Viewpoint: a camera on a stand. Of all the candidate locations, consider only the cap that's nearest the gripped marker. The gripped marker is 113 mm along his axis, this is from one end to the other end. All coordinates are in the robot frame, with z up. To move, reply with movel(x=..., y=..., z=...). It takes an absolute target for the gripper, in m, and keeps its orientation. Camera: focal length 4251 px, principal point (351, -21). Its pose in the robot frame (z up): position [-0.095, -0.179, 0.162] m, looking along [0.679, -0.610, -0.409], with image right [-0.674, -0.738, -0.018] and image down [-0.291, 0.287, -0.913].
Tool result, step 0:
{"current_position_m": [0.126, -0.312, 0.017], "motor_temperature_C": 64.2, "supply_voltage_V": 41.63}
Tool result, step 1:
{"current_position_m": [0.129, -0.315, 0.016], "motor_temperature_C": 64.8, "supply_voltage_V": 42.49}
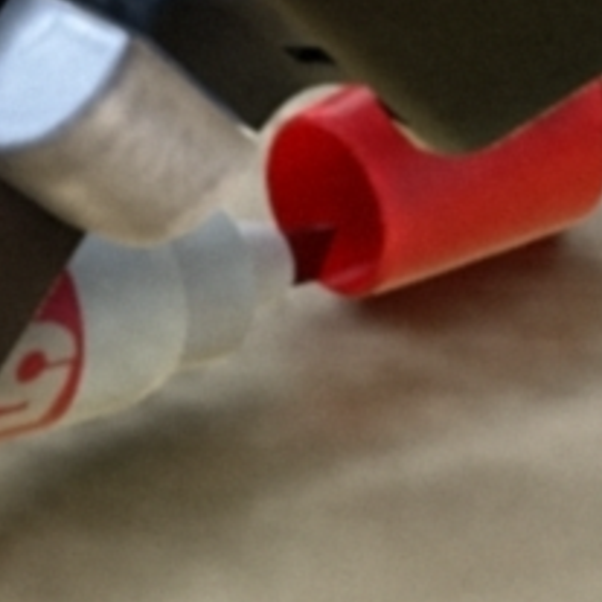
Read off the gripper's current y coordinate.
-0.315 m

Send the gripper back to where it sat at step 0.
movel(x=0.126, y=-0.312, z=0.017)

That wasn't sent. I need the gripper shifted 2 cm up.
movel(x=0.129, y=-0.315, z=0.036)

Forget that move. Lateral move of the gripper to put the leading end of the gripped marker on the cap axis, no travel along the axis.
movel(x=0.130, y=-0.315, z=0.018)

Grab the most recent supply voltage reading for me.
42.49 V
